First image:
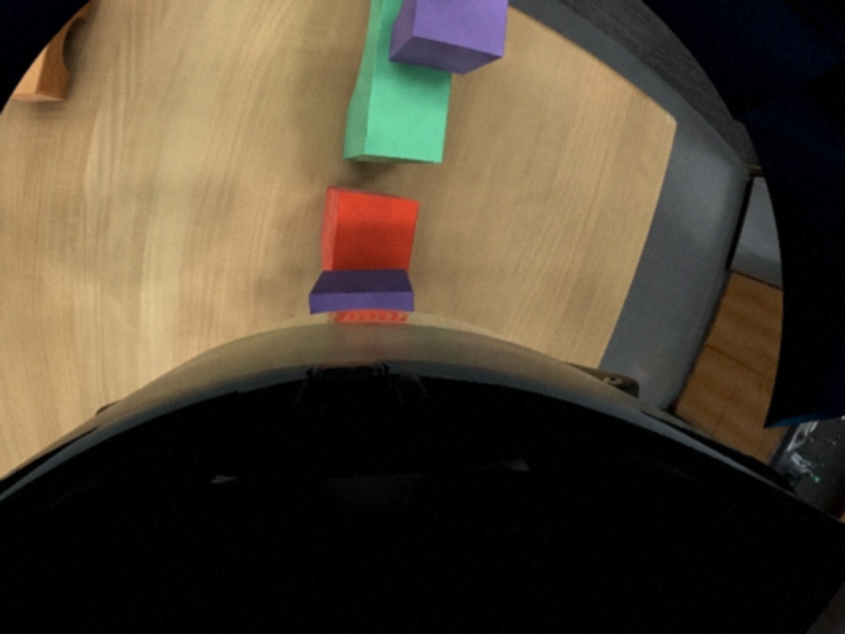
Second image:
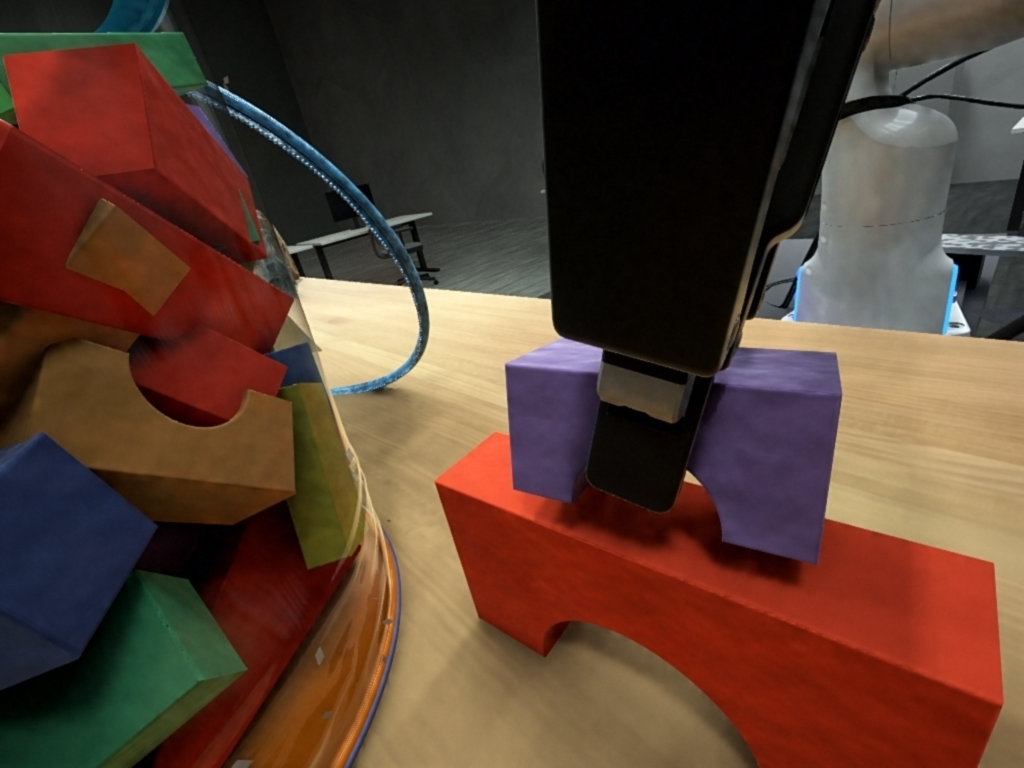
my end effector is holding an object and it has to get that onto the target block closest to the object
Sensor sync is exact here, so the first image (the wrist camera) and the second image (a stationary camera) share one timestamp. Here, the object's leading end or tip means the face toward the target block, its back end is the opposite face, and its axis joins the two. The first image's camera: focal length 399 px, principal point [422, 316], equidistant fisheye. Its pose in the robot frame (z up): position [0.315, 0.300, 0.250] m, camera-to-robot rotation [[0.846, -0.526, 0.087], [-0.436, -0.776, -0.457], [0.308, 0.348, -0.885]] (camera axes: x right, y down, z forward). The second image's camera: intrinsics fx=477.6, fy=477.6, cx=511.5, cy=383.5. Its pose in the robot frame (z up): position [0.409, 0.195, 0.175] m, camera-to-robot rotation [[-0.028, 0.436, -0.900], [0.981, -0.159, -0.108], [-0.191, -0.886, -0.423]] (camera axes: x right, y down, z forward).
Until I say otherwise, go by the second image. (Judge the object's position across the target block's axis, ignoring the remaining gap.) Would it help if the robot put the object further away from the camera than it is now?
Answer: Yes

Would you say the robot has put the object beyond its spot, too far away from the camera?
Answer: No

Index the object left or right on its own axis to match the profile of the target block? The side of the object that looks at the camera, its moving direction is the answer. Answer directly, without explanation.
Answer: left

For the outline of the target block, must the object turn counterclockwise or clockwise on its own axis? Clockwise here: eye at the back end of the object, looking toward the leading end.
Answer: clockwise

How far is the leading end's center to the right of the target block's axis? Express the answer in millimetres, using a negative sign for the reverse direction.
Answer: 5

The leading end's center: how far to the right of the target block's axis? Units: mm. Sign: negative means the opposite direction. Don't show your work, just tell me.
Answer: 5

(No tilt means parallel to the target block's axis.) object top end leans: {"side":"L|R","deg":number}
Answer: {"side":"R","deg":5}

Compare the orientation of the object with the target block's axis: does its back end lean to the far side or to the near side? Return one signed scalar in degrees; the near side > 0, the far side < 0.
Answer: -10

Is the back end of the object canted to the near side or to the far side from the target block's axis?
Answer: far side
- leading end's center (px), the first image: [366, 348]
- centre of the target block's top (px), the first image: [361, 349]
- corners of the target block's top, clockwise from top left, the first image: [340, 190], [421, 201], [380, 463], [317, 466]
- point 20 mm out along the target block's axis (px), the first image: [368, 368]
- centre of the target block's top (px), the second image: [644, 511]
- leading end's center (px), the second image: [660, 488]
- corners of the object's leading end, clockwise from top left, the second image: [512, 490], [566, 442], [817, 487], [817, 566]
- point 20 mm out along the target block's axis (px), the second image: [639, 455]
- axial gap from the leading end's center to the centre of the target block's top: 10 mm
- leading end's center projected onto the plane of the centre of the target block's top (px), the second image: [662, 517]
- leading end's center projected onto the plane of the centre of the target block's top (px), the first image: [362, 339]

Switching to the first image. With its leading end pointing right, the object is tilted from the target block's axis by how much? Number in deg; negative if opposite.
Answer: 10
